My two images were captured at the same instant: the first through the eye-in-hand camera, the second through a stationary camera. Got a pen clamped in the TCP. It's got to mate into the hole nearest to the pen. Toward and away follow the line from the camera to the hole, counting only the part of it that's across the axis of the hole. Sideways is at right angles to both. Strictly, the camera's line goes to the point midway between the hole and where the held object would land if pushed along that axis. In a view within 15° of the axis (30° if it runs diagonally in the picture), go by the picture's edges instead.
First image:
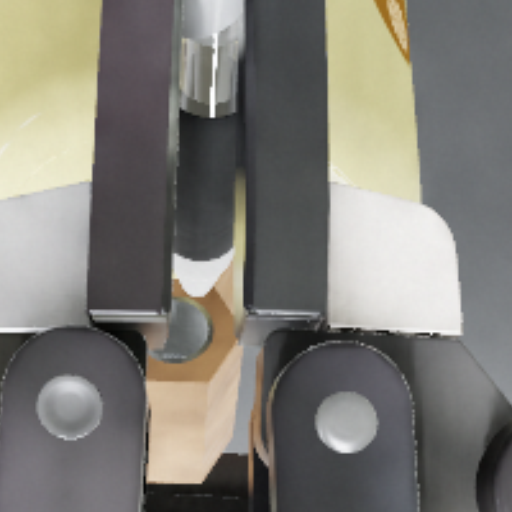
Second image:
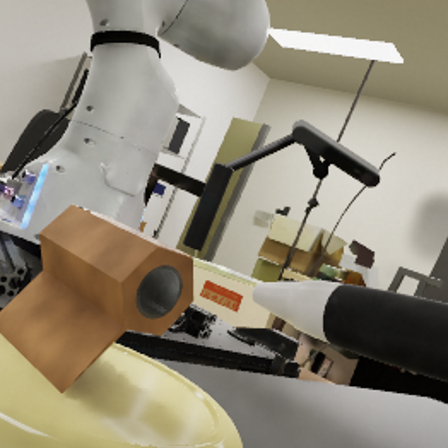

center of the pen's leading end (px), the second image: (258, 292)
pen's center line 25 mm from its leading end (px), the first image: (202, 202)

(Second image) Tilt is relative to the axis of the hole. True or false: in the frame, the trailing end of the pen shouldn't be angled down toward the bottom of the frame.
False

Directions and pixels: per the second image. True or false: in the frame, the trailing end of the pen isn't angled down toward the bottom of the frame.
True
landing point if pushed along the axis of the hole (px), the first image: (191, 383)

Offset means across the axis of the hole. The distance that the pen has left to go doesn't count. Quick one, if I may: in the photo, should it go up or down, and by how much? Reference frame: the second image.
Down, 9.4 mm
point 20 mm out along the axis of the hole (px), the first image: (176, 262)
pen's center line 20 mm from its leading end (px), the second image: (347, 316)
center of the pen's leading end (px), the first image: (196, 284)
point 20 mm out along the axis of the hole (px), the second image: (216, 325)
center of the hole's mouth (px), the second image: (159, 292)
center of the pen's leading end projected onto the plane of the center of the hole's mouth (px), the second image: (166, 248)
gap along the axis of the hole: 29.6 mm
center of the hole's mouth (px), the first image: (174, 329)
